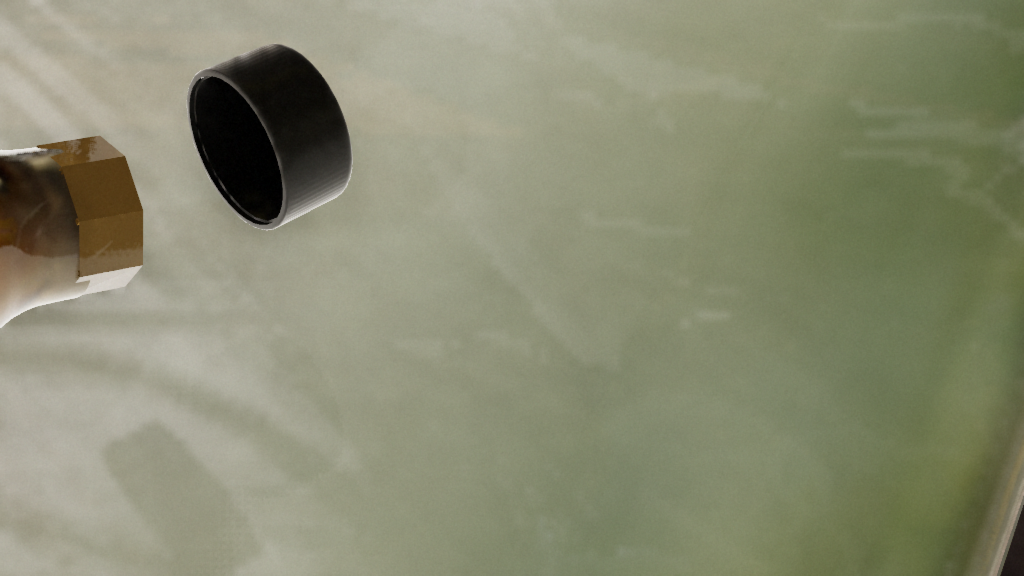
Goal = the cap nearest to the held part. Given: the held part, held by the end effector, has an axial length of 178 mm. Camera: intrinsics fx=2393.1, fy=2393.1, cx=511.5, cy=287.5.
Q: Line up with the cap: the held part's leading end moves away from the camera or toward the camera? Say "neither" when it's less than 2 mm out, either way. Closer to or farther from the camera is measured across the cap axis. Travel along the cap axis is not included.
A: neither
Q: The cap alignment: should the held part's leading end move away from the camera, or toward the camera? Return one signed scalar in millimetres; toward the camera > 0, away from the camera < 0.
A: 0
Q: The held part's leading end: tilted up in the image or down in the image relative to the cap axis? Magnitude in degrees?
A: Down, 14 deg
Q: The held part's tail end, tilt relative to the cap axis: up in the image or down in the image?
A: Up
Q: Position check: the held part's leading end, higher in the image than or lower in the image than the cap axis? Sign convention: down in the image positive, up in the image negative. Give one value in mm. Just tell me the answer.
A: 1
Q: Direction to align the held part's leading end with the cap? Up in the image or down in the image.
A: Up
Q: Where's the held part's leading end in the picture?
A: (113, 211)
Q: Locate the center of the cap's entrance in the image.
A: (236, 151)
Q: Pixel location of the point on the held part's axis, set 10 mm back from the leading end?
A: (58, 220)
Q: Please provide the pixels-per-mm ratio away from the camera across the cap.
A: 2.5
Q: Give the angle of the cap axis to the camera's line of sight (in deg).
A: 64 deg
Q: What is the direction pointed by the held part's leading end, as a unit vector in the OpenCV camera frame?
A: [0.83, -0.17, 0.53]
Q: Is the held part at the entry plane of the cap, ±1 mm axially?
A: No
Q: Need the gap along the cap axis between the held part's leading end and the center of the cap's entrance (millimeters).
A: 26 mm
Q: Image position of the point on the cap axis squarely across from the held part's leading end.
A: (111, 207)
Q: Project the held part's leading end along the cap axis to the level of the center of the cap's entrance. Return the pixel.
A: (239, 154)
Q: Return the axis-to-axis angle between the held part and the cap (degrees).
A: 14 deg
